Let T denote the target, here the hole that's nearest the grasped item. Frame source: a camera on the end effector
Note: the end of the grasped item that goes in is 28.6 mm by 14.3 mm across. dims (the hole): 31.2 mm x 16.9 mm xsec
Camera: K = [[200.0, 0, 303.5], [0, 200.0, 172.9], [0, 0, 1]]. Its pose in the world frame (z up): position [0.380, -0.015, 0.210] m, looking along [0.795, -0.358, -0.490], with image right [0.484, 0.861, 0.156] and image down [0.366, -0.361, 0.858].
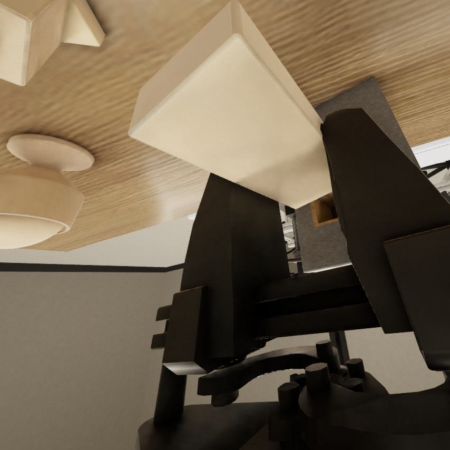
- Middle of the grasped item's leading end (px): (320,181)
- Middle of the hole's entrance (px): (339,202)
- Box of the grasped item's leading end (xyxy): [288, 151, 358, 210]
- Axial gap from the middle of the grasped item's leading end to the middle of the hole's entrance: 36.4 mm
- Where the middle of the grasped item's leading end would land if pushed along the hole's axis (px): (347,202)
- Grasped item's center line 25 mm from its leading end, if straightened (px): (287,155)
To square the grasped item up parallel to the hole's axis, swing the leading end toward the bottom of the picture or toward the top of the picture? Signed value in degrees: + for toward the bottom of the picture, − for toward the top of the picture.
0
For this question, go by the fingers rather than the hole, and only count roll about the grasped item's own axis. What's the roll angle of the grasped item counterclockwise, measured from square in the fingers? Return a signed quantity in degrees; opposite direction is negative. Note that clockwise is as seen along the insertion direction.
+7
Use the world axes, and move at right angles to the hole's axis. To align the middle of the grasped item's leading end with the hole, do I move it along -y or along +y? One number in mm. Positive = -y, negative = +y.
+4.4
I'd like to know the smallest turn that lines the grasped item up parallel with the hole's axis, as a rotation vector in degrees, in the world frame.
[0, 0, 0]
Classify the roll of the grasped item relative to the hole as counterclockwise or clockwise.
Counterclockwise
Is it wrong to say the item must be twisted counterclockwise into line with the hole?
Yes
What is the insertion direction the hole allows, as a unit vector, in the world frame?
[1.00, 0.00, 0.00]
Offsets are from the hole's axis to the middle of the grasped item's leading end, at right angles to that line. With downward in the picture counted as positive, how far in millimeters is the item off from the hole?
+1.1 mm
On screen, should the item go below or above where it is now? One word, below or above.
above
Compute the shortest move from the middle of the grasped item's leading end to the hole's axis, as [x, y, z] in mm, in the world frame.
[0.0, -4.4, -1.9]
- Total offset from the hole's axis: 4.7 mm
